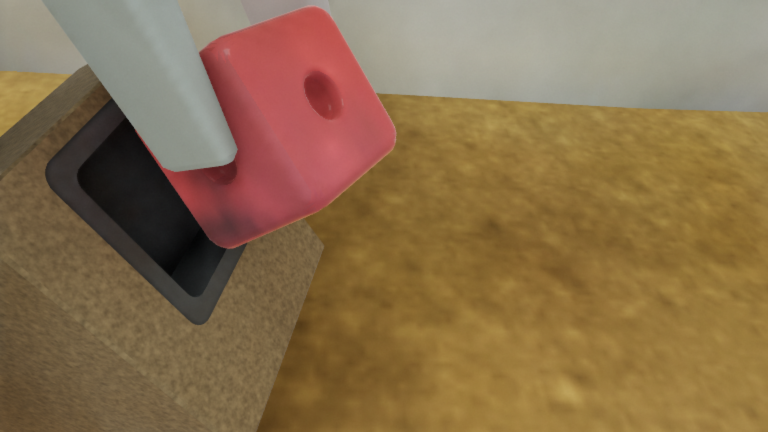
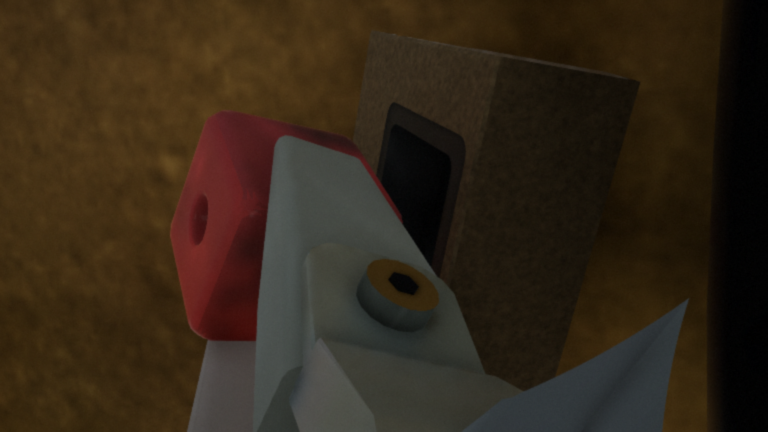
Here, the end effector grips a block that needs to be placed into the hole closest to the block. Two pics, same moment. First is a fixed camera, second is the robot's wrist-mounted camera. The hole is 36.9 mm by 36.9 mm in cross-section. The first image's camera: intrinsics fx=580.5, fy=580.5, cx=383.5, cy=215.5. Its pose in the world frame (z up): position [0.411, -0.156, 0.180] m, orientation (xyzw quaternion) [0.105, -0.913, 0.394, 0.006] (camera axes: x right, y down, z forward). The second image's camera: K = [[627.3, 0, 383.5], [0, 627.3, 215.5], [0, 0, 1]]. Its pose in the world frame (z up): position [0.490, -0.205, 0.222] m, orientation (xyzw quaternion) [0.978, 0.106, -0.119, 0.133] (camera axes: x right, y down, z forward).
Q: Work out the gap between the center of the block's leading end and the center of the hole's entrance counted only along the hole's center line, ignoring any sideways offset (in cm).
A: 1.17 cm

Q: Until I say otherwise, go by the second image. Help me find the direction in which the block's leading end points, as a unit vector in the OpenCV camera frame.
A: [0.83, 0.12, 0.54]

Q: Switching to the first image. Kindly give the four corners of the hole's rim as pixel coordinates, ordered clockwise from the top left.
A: (162, 76), (255, 194), (197, 303), (70, 177)

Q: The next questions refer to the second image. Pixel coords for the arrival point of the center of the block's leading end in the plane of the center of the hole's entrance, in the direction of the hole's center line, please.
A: (401, 240)

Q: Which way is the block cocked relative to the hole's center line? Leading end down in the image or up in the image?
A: Down

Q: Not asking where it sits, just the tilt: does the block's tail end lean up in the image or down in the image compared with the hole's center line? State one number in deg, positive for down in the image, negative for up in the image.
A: -3

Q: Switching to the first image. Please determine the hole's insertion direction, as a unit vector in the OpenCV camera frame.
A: [-0.87, 0.23, 0.44]

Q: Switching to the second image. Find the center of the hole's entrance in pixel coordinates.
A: (403, 219)

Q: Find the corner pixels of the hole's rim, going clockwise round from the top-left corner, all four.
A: (392, 121), (454, 158), (416, 334), (366, 263)

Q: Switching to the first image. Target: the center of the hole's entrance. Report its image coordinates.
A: (179, 187)

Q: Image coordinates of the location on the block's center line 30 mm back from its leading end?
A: (314, 101)

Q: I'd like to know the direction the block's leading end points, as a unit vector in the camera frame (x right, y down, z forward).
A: [-0.73, 0.28, 0.62]

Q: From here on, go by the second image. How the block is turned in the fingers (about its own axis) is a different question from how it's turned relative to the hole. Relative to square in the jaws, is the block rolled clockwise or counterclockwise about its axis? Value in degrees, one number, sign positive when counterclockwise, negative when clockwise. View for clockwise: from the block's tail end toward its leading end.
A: -2

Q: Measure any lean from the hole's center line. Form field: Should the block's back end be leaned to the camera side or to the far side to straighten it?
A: The back end should be leaned 13° to the far side.

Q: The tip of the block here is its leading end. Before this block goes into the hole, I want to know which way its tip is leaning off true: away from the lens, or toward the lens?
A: Away from the lens

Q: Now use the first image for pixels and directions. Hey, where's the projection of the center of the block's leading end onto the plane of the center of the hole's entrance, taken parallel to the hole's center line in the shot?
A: (185, 171)

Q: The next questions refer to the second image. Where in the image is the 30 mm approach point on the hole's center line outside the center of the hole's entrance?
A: (267, 208)

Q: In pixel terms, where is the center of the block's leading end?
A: (350, 237)

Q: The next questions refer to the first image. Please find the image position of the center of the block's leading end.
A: (224, 157)

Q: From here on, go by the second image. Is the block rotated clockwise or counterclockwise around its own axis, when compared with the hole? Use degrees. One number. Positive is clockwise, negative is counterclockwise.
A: 18

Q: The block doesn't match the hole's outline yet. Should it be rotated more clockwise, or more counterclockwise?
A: It should be rotated more counterclockwise.

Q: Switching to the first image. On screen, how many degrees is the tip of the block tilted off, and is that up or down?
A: 7°, down

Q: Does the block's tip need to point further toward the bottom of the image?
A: No

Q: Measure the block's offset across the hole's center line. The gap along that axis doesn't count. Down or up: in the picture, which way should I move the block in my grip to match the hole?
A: down

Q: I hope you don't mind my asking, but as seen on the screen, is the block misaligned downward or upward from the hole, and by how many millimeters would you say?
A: Upward, 3.0 mm

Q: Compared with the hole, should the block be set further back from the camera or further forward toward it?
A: Further forward

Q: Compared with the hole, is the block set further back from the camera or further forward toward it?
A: Further back
